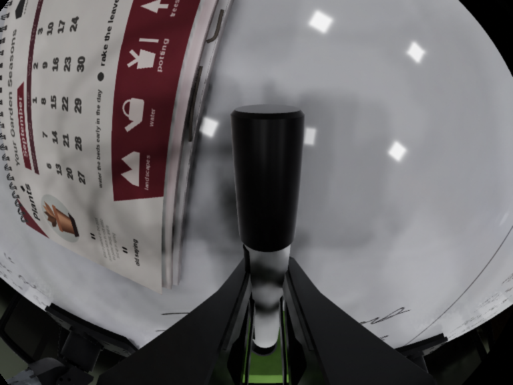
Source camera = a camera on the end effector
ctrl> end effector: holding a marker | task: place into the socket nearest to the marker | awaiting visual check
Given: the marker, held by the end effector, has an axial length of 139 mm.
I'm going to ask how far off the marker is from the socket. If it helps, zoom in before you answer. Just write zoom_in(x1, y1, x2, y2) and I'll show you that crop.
zoom_in(220, 270, 320, 370)
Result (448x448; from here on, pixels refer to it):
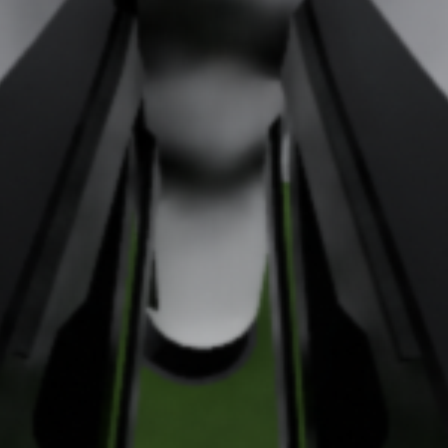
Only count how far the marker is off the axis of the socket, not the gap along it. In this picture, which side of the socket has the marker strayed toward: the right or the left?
It has strayed toward the right.
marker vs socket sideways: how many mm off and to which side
1.5 mm, right
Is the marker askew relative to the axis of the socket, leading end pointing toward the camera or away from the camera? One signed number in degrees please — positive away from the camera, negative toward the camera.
0
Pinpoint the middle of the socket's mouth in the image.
(192, 331)
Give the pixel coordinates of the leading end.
(202, 301)
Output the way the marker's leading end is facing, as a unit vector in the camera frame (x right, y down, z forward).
[0.02, 0.86, 0.50]
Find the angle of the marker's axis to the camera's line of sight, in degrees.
21°
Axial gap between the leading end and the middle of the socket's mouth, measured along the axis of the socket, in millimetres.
14.0 mm
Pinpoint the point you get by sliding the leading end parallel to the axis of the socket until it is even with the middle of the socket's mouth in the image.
(202, 331)
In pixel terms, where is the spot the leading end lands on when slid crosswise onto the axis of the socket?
(192, 302)
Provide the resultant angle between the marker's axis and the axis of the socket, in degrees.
0°
